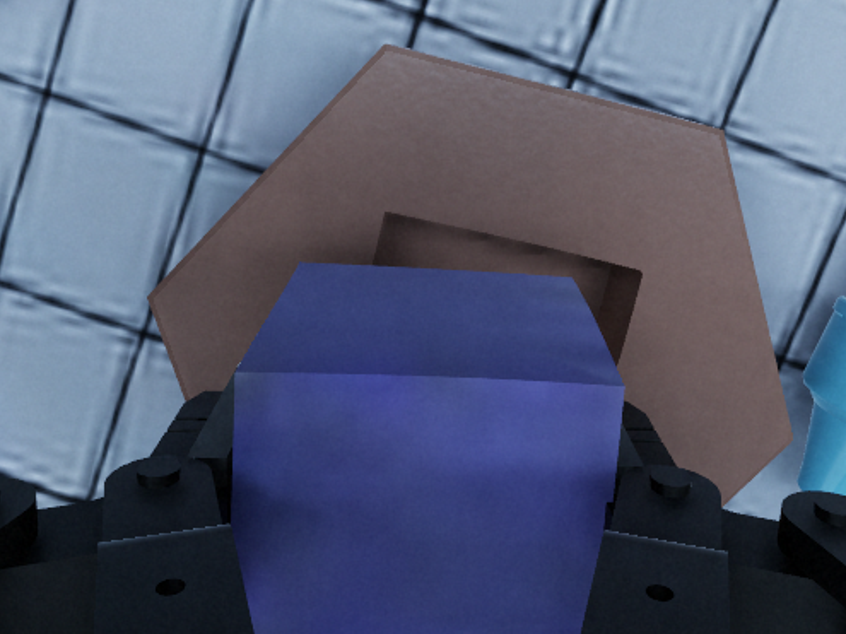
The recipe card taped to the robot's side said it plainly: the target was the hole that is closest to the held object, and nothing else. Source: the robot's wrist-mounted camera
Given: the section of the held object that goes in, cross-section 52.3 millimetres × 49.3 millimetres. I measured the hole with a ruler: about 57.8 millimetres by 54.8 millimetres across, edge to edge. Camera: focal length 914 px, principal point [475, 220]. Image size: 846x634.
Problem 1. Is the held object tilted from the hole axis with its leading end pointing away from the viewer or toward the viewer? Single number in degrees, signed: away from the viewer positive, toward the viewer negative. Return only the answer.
-2
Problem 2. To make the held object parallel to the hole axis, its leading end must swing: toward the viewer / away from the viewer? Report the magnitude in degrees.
2° away
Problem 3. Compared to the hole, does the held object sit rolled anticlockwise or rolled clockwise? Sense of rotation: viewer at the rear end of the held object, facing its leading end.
Anticlockwise
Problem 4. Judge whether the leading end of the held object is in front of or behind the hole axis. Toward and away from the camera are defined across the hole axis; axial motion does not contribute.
In front
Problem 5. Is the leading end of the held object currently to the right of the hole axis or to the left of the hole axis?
Left
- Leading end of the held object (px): [429, 402]
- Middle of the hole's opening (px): [482, 372]
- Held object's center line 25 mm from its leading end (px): [430, 468]
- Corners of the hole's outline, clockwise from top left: [385, 208], [645, 270], [571, 521], [323, 470]
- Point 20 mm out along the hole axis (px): [489, 409]
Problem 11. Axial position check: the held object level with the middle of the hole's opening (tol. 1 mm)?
No
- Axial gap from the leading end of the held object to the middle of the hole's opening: 21 mm
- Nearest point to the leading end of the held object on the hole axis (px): [489, 412]
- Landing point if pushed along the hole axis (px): [428, 363]
